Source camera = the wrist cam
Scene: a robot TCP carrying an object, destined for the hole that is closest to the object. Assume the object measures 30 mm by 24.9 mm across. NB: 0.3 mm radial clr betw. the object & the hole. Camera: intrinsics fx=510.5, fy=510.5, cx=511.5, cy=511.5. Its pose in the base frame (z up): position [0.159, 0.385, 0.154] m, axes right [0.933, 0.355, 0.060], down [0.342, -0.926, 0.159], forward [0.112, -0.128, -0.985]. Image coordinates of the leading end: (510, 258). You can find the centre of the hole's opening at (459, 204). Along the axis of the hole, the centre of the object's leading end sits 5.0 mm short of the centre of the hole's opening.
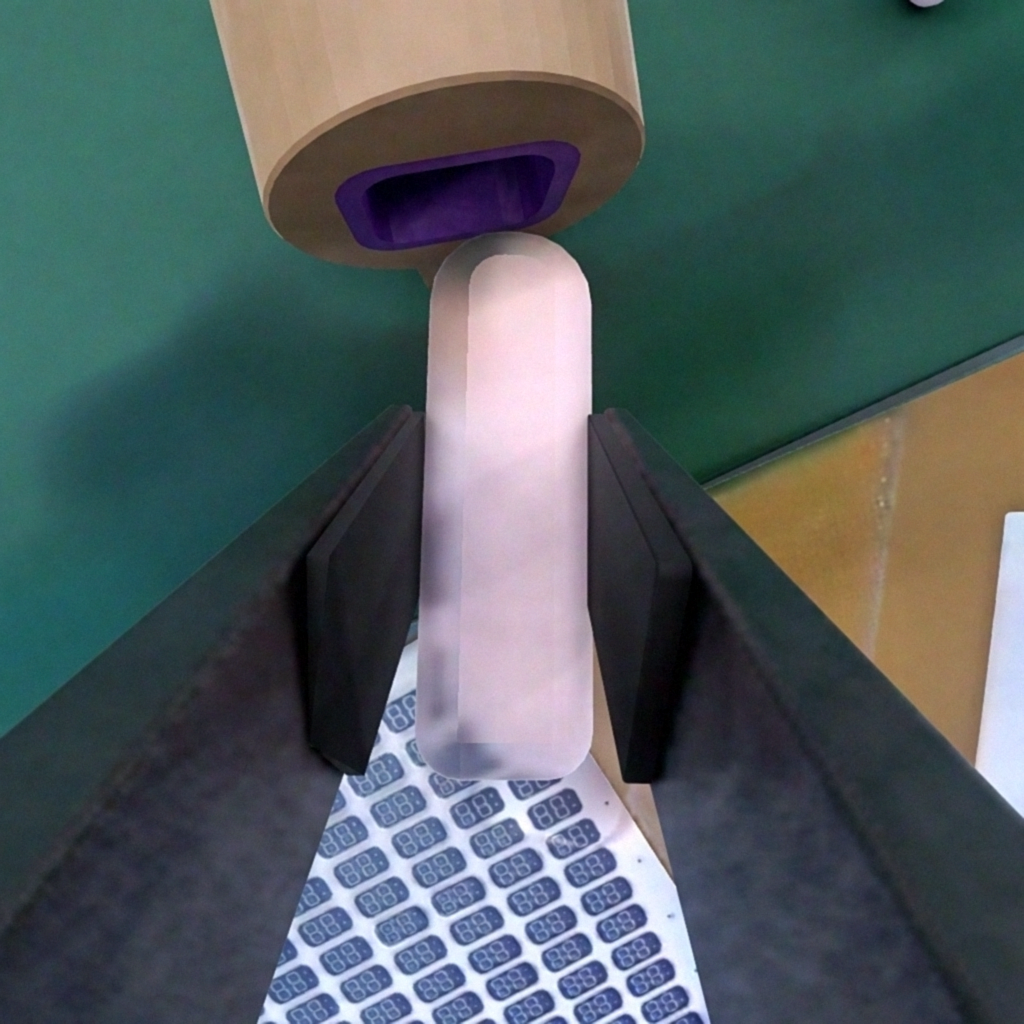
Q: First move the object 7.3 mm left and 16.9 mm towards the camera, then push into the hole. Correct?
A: No. Swing the object's rear end 11° right and 17° away from the camera, pivoting on its leading end. Then make that move, and push it straight in.

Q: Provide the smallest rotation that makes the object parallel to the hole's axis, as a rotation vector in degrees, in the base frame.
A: [14, 9, 13]

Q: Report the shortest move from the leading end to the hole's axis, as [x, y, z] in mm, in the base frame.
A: [-7.4, -4.6, 16.2]

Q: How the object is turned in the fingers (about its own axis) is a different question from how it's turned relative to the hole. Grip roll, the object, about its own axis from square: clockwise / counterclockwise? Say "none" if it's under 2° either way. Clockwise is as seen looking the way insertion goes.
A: Clockwise

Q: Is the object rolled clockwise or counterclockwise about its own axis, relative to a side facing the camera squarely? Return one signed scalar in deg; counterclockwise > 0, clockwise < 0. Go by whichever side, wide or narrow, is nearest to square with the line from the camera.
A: -2

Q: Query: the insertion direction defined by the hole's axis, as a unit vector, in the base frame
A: [-0.53, 0.85, 0.00]

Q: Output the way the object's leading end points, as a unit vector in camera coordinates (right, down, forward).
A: [0.02, -0.99, 0.12]

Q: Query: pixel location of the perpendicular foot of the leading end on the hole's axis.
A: (466, 236)

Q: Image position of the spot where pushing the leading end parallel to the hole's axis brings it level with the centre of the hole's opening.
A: (505, 231)

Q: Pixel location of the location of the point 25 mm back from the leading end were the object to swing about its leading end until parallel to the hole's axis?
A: (533, 383)

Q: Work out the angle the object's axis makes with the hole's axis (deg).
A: 21
